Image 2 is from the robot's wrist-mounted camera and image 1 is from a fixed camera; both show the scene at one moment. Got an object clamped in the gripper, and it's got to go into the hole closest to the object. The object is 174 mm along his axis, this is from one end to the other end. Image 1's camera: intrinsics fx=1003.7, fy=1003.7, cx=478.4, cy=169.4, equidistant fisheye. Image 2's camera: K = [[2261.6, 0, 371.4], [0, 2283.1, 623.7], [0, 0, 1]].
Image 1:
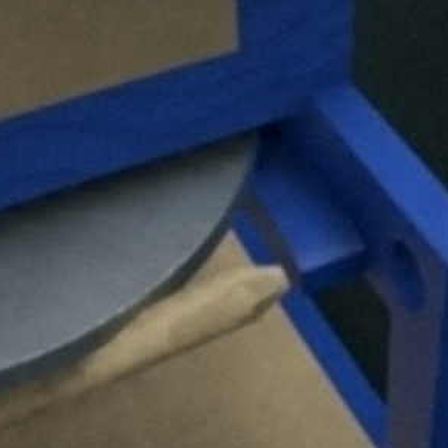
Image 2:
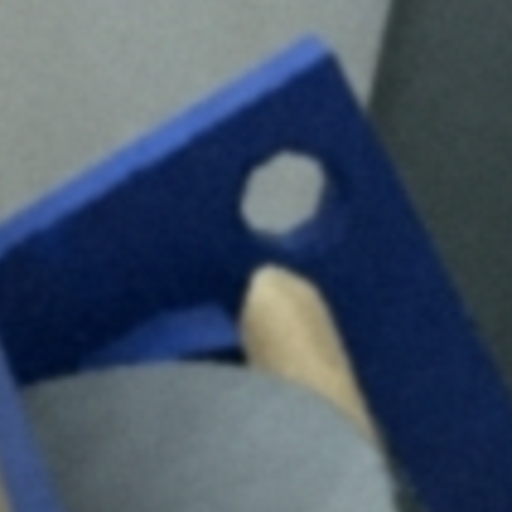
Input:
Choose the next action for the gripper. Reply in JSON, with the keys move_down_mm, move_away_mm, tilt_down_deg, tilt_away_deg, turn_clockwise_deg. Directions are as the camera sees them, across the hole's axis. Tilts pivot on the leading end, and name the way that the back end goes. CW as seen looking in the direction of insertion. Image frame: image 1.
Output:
{"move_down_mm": 5.7, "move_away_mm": -3.2, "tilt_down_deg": -3, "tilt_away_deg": -17, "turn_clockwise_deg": 0}
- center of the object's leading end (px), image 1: [285, 276]
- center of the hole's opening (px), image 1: [404, 273]
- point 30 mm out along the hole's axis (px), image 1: [213, 349]
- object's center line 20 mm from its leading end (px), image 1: [159, 332]
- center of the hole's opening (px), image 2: [292, 204]
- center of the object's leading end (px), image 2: [269, 280]
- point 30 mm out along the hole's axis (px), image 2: [375, 306]
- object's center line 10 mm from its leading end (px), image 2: [293, 345]
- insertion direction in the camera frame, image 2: [-0.28, -0.46, 0.85]
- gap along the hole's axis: 15.9 mm
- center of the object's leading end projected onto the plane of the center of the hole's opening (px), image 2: [231, 228]
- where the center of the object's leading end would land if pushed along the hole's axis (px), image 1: [382, 239]
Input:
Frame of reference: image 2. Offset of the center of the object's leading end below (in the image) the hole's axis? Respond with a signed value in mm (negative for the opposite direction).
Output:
1.9
